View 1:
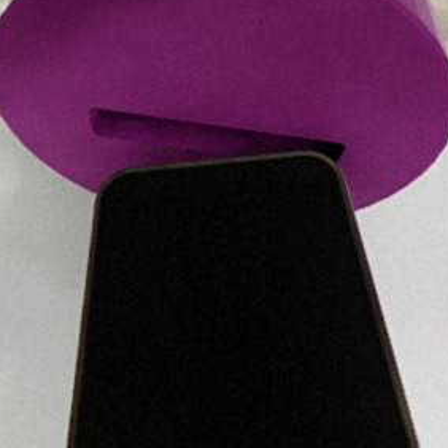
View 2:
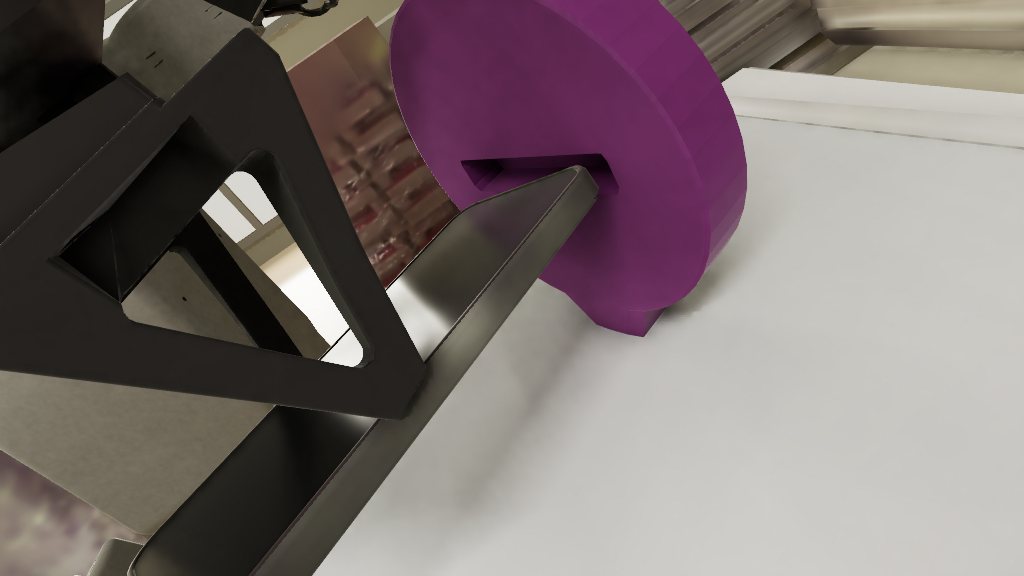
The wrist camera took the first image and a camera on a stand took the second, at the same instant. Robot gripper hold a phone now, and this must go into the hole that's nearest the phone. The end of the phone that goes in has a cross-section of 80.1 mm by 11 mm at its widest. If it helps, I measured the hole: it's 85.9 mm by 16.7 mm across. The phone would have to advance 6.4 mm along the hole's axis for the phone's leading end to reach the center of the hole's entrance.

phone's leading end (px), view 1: (218, 163)
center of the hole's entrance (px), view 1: (217, 139)
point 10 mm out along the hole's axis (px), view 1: (214, 165)
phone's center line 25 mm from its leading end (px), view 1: (223, 234)
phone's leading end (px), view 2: (527, 195)
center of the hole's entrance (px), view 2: (529, 175)
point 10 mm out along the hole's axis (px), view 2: (513, 191)
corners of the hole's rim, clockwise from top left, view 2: (458, 160), (603, 153), (622, 194), (478, 191)
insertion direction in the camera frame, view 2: [0.63, -0.69, 0.37]
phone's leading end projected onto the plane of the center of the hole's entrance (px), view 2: (537, 184)
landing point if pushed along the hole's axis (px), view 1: (219, 147)
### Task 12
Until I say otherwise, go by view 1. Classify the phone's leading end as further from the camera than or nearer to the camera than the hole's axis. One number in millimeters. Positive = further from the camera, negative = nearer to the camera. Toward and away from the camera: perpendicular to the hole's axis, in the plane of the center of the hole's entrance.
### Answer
4.6
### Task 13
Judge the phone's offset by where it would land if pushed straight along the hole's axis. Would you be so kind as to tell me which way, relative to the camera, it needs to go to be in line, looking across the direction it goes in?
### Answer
Toward the camera
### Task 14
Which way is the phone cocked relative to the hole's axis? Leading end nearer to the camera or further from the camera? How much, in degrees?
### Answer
1.1° further
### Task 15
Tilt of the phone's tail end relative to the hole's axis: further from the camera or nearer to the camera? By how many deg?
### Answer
1.1° nearer
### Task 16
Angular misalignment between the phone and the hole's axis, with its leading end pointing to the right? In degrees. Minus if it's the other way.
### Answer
-9.5
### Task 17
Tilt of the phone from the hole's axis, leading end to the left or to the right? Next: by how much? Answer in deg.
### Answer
9.5° left
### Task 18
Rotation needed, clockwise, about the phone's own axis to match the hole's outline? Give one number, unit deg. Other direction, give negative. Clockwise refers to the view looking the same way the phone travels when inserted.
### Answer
10.1
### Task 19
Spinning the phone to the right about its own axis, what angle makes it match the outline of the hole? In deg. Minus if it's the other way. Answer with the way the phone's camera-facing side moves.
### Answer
10.1
